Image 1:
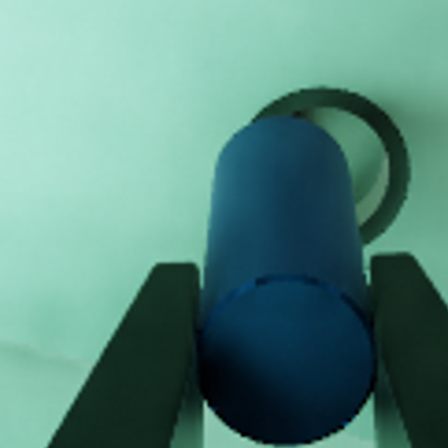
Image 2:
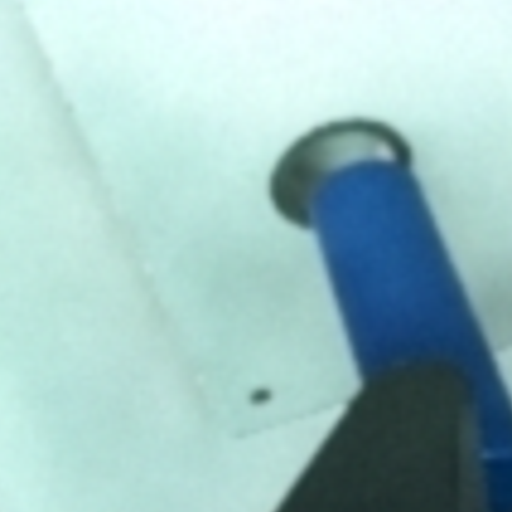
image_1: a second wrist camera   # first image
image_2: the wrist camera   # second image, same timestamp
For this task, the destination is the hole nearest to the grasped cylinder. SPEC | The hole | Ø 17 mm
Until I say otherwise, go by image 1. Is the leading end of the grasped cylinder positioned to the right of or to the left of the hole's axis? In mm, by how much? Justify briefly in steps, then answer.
Leading end at [281, 180], hole at [320, 173]
Gap along the axis ≈ 11.9 mm
Pushed straight in, it lands at [279, 150]
Its miss has a component of 38.5 px left
Scale that way ≈ 8.01 px/mm
Offset = 38.5 / 8.01 = 4.8 mm
=> 4.8 mm left
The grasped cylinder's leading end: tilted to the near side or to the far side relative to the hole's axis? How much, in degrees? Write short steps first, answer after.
If it were straight, the grasped cylinder would be seen about 18° from end-on
It's seen about 19° from end-on
Its tail end leans 19 - 18 = 1° to the far side, so its leading end points to the near side
=> 1° to the near side
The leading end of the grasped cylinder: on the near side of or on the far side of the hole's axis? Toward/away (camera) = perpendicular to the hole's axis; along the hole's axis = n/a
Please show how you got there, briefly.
Image 1: leading end at [281, 180], hole at [320, 173]
Image 2: leading end at [364, 200], hole at [342, 177]
Let g be the gap along the axis, d the offset away from image 1's camera, and s the offset to the right in image 1
s ≈ -4.8 mm
In image 1 it looks 0.1 mm out along the axis: 0.31 g + 0.95 d + 0.04 s = 0.1
In image 2 it looks 4.2 mm out along the axis: 0.7 g + 0.25 d + 0.68 s = 4.2
Solving: g = 11.9 mm, d = -3.6 mm
=> Near side
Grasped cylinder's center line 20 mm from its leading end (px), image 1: [283, 242]
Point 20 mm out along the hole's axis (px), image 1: [330, 229]
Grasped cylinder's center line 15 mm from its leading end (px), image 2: [392, 277]
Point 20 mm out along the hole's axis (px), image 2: [377, 272]
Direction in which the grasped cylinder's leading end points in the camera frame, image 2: [-0.25, -0.65, 0.72]
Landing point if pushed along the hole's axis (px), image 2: [343, 146]
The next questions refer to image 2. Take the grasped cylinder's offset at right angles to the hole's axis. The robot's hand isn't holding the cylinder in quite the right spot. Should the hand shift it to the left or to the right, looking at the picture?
It should shift it to the left.
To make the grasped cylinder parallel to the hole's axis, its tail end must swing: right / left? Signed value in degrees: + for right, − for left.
1
